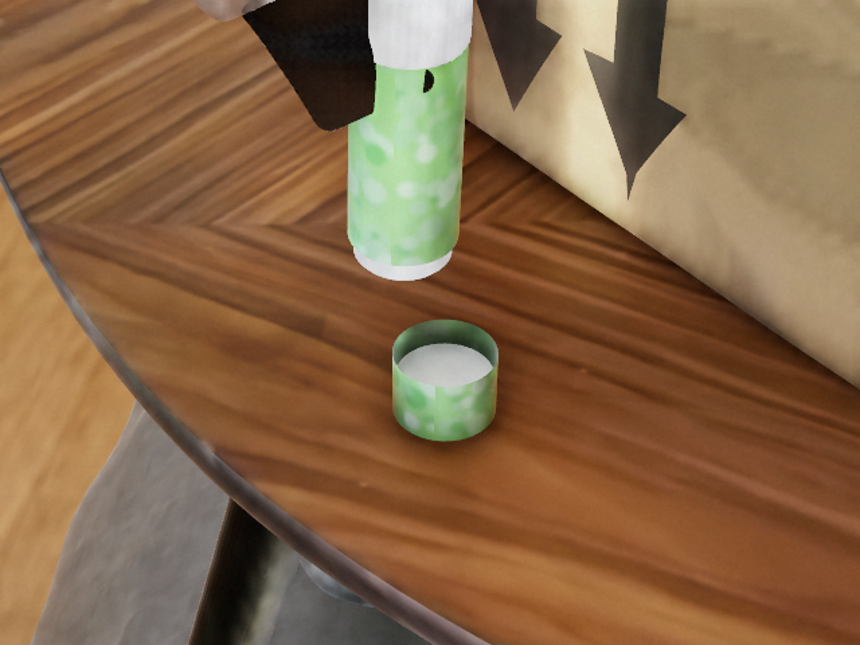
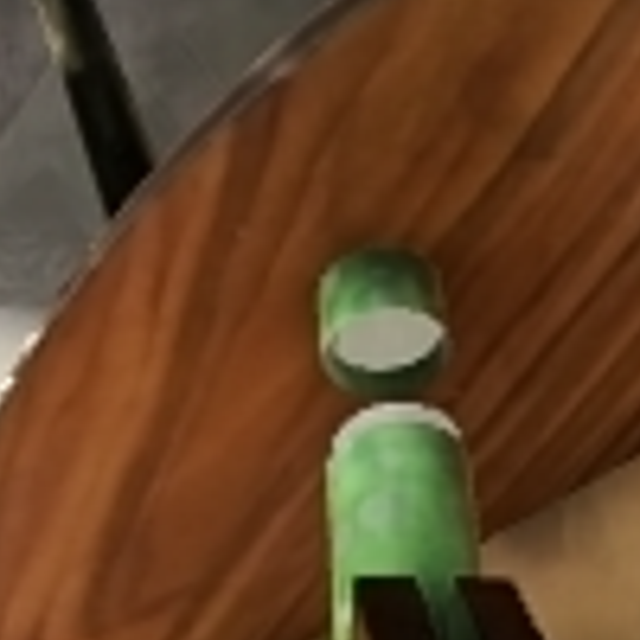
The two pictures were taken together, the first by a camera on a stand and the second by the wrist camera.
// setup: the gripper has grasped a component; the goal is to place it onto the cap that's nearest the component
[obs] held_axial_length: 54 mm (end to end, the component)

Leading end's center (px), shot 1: [402, 253]
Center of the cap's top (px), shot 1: [445, 373]
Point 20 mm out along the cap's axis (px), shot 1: [447, 283]
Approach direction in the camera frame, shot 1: [-0.01, 0.77, 0.64]
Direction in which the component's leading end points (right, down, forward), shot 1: [-0.02, 0.76, 0.65]
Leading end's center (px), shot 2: [395, 438]
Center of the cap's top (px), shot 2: [384, 330]
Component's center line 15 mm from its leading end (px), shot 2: [405, 533]
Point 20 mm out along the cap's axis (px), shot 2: [396, 436]
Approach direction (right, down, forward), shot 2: [-0.01, -0.84, 0.54]
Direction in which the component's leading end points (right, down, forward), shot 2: [0.00, -0.85, 0.53]
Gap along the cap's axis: 26.5 mm
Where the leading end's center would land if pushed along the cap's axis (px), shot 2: [378, 294]
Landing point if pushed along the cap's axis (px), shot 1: [402, 374]
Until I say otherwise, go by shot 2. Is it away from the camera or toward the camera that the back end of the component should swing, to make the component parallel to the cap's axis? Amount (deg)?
0.7° toward
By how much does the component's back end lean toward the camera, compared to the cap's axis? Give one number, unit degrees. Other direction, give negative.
-0.7
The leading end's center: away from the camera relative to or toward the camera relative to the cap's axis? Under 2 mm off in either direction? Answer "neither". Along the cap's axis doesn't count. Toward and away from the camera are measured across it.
Toward
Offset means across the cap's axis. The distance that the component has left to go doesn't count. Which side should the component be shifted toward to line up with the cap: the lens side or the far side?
the far side
